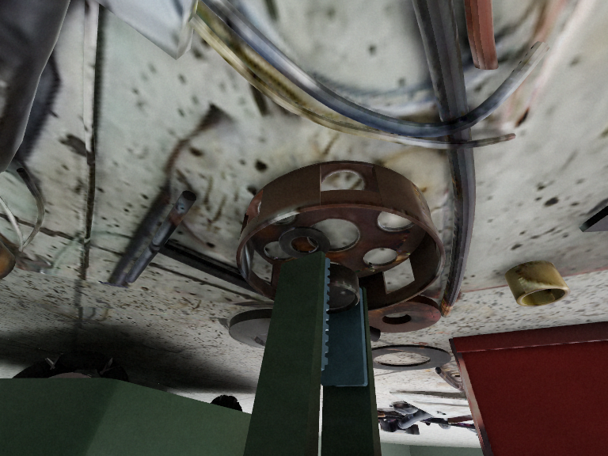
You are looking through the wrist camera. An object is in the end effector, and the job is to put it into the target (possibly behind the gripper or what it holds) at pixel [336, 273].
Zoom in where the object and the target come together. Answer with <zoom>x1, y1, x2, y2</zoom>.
<zoom>120, 70, 480, 430</zoom>
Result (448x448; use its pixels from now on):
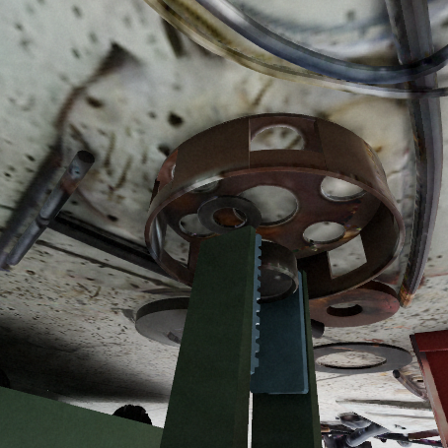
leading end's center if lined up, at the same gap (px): (269, 255)
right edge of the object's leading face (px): (296, 261)
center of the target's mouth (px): (269, 253)
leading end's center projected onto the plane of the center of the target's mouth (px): (256, 259)
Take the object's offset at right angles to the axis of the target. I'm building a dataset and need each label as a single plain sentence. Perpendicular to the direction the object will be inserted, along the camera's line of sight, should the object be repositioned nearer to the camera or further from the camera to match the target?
It should be repositioned nearer to the camera.
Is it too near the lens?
No
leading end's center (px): (256, 261)
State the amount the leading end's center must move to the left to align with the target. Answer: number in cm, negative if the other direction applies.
-0.55
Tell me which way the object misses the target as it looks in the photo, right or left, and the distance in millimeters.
Left, 5.5 millimeters
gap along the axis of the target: 0.08 cm
